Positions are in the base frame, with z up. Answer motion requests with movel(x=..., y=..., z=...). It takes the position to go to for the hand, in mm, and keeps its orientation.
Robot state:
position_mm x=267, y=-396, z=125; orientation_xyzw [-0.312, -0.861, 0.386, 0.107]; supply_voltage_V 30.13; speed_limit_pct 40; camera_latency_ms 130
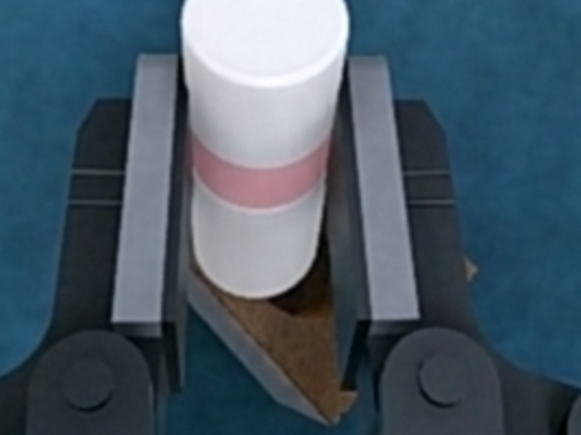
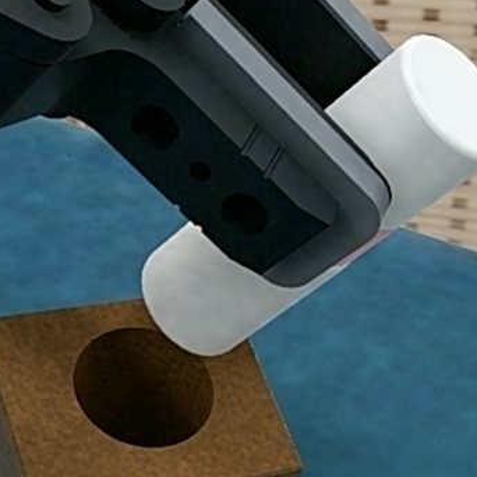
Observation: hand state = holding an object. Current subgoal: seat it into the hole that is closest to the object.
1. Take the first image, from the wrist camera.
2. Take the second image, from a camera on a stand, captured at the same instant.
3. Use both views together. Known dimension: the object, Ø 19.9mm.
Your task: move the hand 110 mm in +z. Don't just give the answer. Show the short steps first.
Now at x=267, y=-396, z=125
Move by x=0, y=0, z=110
x: 267 + 0 = 267
y: -396 + 0 = -396
z: 125 + 110 = 235
Answer: movel(x=267, y=-396, z=235)
